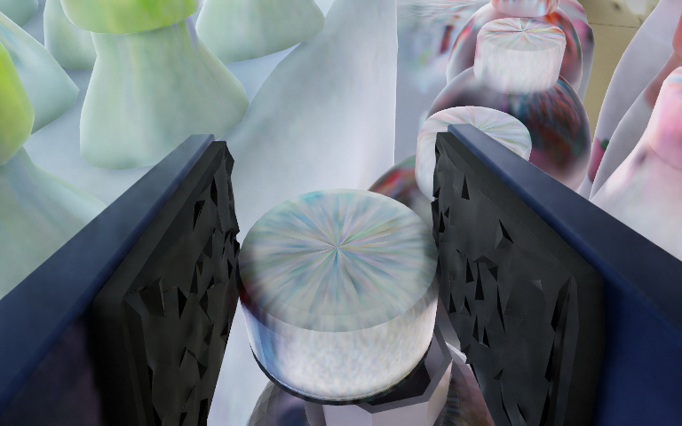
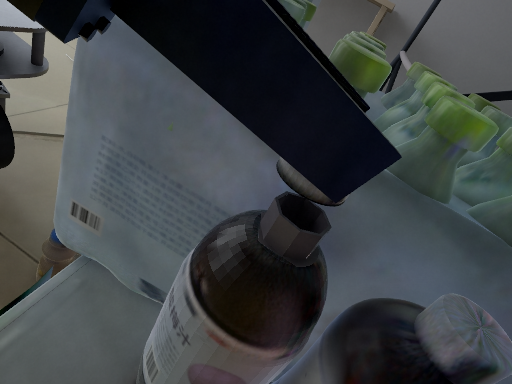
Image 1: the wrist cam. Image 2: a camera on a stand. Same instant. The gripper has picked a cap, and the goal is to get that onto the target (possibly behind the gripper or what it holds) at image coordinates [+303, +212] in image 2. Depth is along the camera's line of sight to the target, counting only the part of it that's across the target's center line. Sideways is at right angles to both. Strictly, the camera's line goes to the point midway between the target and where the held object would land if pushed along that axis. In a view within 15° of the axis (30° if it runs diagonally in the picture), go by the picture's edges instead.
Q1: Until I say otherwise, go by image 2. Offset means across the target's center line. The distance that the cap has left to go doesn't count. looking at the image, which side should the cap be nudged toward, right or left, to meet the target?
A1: right
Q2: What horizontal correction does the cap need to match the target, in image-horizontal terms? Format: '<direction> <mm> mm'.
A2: right 4.7 mm
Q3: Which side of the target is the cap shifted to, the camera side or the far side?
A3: The far side, 6.0 mm.
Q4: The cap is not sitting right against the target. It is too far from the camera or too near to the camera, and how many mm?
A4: Too far from the camera, by 6.0 mm.
